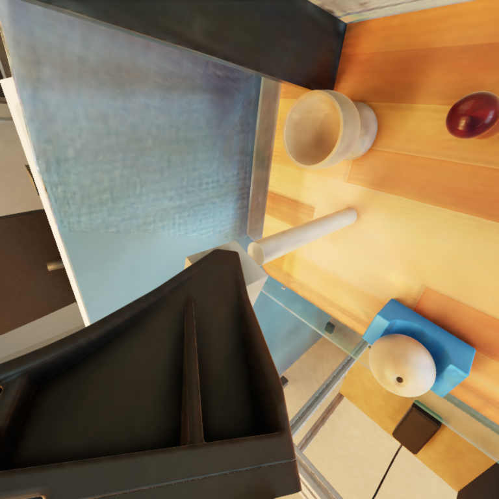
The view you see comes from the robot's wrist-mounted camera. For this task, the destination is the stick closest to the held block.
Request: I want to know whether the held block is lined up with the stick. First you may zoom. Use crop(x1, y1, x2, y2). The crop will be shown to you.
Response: crop(210, 210, 330, 330)
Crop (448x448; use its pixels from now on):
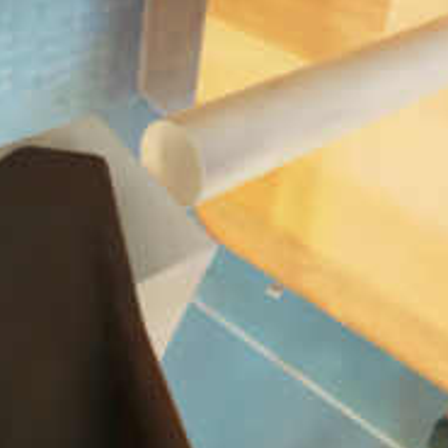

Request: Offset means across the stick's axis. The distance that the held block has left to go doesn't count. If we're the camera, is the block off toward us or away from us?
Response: toward us

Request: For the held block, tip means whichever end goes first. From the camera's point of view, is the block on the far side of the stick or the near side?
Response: The near side

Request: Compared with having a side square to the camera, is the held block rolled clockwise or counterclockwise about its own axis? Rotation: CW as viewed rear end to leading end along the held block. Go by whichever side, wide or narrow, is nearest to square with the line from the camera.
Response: counterclockwise

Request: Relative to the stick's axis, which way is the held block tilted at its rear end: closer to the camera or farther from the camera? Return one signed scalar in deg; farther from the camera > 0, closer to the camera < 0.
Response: 0

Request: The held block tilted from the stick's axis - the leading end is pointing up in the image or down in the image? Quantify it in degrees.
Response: 1 degree down

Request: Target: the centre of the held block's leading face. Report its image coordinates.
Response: (128, 241)

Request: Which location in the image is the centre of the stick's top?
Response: (170, 165)

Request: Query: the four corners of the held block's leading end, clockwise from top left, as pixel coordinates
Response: (96, 112), (220, 245), (159, 364), (54, 238)

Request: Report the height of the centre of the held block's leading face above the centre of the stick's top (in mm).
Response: 14.9

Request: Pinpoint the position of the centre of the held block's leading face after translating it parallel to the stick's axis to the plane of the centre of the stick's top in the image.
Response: (198, 208)

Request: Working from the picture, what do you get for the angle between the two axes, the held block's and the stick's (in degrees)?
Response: 1
